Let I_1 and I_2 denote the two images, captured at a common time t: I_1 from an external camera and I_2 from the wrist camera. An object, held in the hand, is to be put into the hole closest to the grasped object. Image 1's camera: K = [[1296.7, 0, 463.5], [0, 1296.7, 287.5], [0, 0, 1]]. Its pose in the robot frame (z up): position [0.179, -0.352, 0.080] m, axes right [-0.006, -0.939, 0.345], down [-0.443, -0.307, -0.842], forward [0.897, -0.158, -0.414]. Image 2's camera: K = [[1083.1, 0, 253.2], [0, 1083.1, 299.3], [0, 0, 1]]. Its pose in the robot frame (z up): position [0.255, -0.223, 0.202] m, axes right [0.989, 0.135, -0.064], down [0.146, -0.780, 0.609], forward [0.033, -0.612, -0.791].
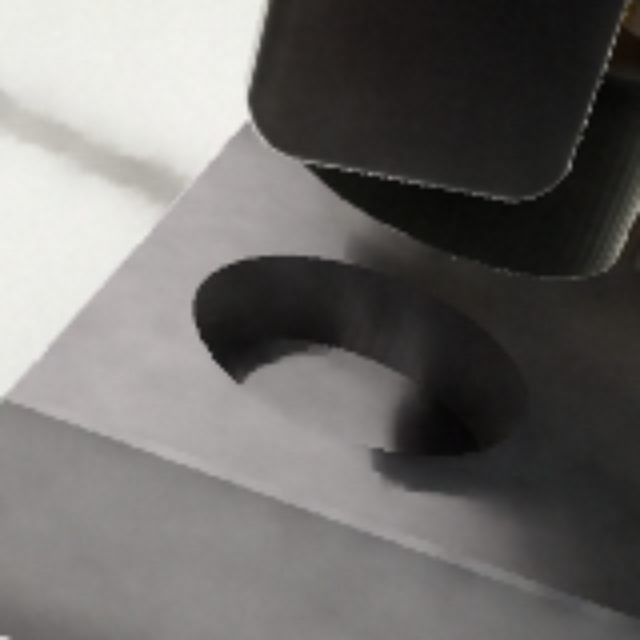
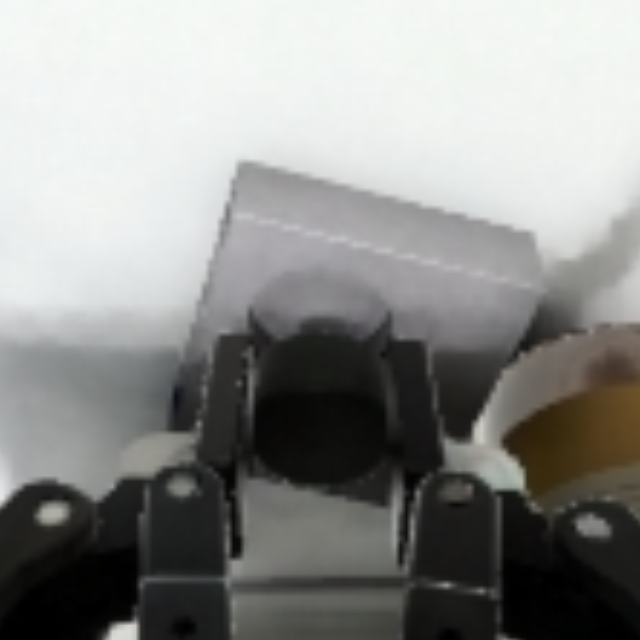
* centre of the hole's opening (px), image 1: (365, 346)
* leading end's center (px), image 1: (453, 184)
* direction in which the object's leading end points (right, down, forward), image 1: [-0.38, 0.84, 0.40]
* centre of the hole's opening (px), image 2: (319, 325)
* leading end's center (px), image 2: (319, 386)
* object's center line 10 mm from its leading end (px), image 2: (319, 422)
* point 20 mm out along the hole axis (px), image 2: (317, 390)
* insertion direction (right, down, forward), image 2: [0.06, -0.61, 0.79]
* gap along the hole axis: 16.2 mm
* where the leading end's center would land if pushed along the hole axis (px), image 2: (320, 333)
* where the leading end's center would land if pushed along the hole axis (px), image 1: (389, 349)
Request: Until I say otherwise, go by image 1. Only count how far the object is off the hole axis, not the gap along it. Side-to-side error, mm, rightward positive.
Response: 2.0 mm
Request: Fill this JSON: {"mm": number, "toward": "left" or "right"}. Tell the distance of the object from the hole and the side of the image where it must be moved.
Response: {"mm": 2.0, "toward": "left"}
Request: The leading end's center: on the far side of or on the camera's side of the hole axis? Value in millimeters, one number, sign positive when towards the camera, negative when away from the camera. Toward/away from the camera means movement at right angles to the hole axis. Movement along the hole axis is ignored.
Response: -1.0
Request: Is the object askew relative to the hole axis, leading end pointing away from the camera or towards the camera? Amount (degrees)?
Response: 0.9° towards
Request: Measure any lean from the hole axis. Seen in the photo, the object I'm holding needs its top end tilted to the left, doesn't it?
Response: Yes
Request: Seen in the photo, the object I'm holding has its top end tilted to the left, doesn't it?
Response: No
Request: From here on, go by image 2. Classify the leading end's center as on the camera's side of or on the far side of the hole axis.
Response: far side
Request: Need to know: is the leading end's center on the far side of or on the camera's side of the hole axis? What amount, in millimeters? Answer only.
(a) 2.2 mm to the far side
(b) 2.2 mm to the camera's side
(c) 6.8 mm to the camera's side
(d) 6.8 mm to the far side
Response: a
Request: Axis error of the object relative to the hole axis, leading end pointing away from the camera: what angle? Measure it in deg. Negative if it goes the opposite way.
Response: -1.9
